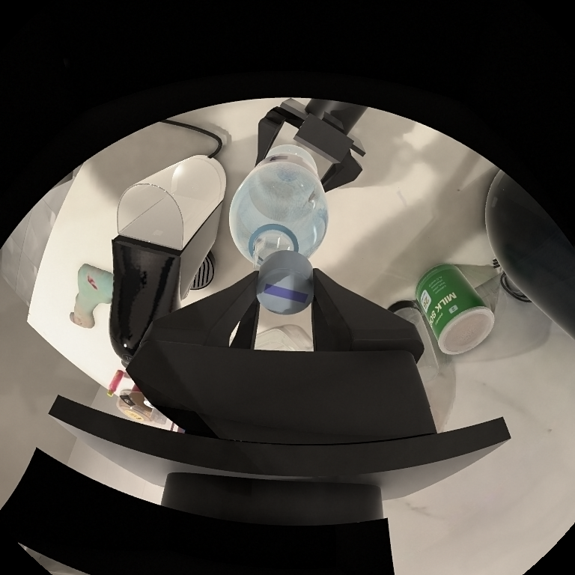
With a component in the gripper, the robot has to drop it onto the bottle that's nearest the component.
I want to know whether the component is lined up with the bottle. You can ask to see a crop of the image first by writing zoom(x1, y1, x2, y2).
zoom(230, 200, 370, 340)
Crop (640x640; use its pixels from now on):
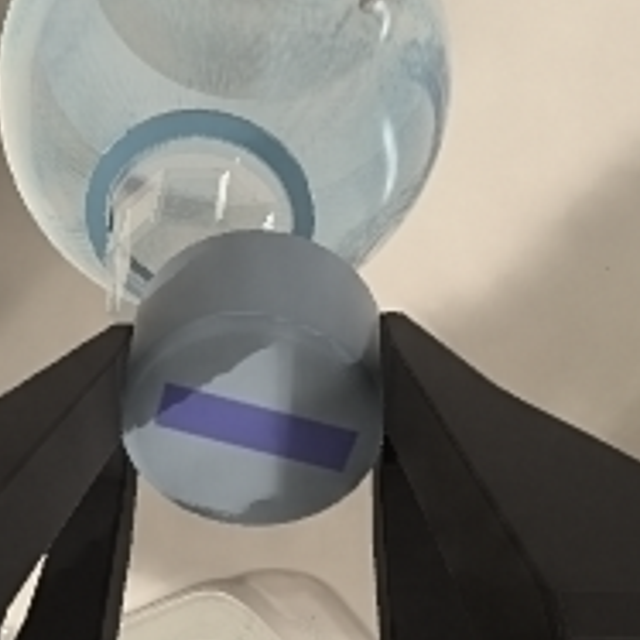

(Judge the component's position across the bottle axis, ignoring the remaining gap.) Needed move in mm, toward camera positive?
-5 mm

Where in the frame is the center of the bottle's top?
(186, 288)

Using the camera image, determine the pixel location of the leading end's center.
(258, 340)

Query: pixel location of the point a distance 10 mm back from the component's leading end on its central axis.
(254, 390)

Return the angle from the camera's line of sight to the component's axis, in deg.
33

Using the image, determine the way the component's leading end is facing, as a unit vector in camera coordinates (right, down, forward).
[0.04, -0.58, 0.81]

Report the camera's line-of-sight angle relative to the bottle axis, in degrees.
32

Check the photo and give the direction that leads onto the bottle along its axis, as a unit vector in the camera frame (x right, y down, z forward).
[0.04, -0.60, 0.80]

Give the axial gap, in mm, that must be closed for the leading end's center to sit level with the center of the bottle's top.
17 mm

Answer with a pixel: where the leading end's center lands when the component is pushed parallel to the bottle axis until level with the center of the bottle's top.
(263, 264)

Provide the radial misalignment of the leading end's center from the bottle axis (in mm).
11
